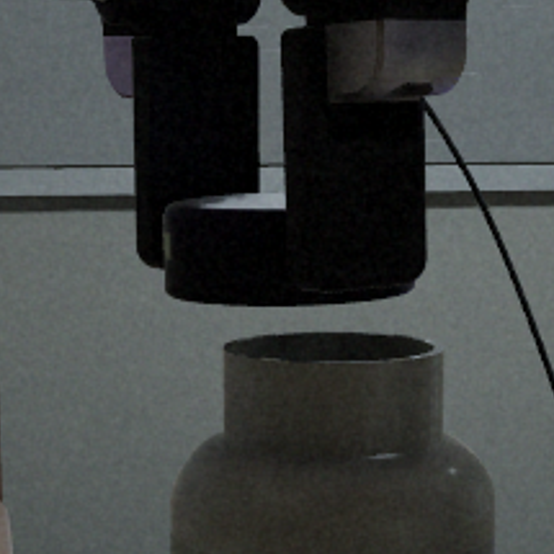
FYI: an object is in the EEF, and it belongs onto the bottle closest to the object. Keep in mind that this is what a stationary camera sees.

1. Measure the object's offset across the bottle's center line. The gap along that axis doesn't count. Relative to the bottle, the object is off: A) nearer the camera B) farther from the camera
B
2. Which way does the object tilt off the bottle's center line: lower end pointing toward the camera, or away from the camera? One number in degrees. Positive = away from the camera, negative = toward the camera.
1
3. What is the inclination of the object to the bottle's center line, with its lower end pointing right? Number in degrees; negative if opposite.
1
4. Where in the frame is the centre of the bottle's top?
x=333, y=346
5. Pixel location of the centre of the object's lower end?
x=290, y=290
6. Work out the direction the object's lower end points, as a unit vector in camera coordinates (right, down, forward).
[0.02, 0.98, 0.21]
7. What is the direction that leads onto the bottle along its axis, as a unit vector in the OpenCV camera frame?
[0.00, 0.98, 0.20]
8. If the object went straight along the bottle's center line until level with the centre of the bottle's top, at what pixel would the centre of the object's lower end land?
x=290, y=333
